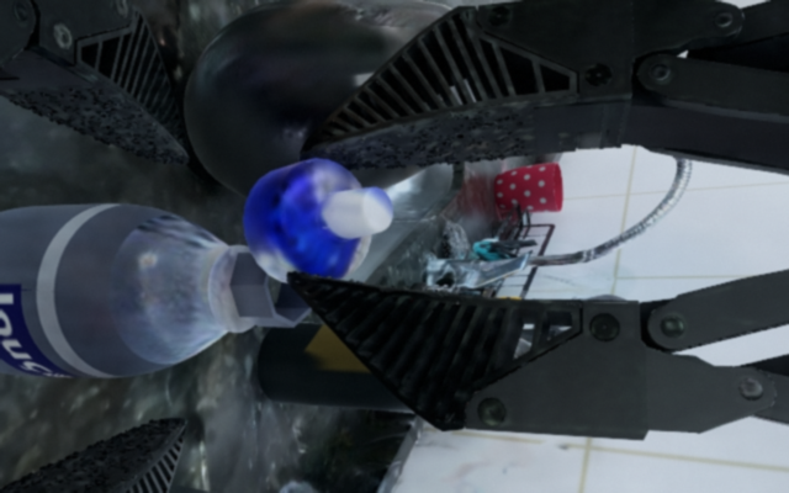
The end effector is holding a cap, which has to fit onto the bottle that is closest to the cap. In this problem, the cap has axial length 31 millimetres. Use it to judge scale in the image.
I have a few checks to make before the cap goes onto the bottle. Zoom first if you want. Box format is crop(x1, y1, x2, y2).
crop(110, 30, 470, 390)
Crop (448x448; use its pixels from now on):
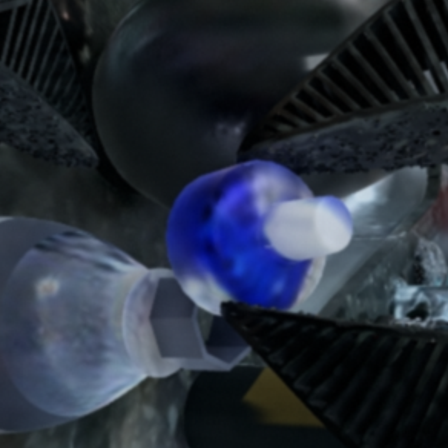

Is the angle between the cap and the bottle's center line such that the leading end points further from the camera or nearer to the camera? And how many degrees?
15° further

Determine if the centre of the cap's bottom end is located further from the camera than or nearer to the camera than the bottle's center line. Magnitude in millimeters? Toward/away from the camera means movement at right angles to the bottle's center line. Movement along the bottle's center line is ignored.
9.9 mm nearer

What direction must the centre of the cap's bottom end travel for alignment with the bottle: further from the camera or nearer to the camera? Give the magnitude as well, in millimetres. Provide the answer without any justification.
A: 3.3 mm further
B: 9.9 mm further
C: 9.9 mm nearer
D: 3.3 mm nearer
B

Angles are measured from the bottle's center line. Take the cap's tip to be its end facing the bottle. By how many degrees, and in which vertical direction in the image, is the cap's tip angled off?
4° down

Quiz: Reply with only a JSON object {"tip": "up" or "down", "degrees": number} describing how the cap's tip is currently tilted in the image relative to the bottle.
{"tip": "down", "degrees": 4}

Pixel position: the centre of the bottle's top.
(227, 315)

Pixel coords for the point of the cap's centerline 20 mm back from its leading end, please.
(293, 231)

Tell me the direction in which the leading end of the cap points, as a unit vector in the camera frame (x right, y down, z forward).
[-0.74, 0.10, 0.66]

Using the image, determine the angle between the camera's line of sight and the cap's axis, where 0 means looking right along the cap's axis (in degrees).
39

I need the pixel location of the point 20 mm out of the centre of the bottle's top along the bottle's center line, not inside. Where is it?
(304, 314)

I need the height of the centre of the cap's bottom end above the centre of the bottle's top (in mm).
8.0

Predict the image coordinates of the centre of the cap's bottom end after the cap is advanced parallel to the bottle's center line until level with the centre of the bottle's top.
(196, 247)

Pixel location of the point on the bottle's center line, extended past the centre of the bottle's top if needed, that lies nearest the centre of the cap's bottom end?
(257, 314)
